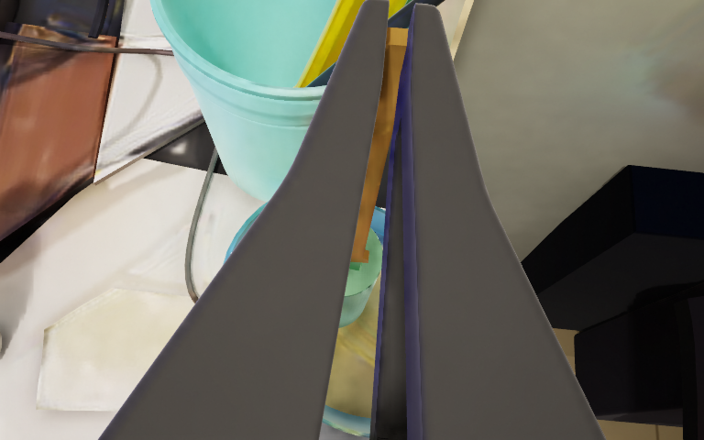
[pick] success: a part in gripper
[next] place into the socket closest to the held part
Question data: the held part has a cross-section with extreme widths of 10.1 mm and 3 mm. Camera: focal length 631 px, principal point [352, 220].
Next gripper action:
Turn the part 9° clockwise, as seen from its rear end. Move the part 3.9 mm left and 1.7 mm away from the camera. Then guide it straight in.
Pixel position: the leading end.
[352, 257]
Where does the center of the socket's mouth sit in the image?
[340, 254]
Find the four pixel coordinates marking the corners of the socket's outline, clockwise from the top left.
[321, 238], [365, 248], [360, 271], [315, 261]
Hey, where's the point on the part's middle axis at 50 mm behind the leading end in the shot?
[363, 197]
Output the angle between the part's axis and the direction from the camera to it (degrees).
17°
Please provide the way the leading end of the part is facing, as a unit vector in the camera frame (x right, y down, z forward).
[-0.05, 0.34, 0.94]
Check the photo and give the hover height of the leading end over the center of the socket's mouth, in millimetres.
6.2 mm
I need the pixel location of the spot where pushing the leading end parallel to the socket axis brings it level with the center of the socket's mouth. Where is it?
[351, 262]
